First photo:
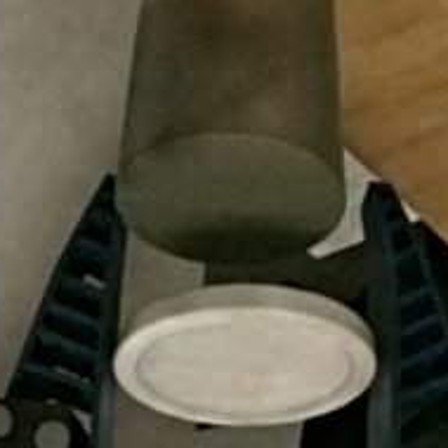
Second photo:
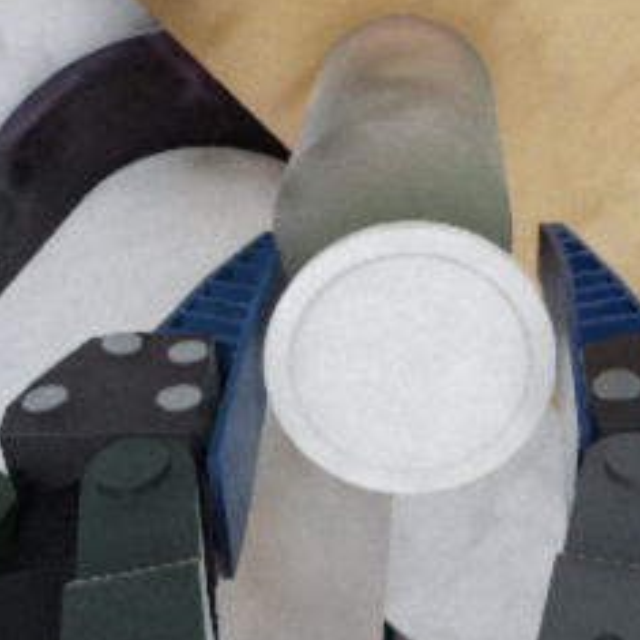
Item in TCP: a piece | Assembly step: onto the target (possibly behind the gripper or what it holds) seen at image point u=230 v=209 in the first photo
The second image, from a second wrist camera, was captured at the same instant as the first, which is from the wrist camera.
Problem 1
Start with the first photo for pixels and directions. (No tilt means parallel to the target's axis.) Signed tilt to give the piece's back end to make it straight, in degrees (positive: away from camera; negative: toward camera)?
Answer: +4°

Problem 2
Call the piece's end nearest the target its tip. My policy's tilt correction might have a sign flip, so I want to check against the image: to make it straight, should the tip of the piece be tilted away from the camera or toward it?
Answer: The tip should be tilted toward the camera.

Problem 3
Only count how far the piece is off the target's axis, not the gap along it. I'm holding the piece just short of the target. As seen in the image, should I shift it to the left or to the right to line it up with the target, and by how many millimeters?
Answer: To the left, 3 mm

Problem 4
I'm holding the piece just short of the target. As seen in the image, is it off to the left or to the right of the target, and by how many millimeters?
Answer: To the right, 3 mm

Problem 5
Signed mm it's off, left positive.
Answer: -3 mm

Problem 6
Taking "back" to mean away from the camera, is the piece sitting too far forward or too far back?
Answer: too far back

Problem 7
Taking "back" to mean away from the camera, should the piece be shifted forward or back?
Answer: forward
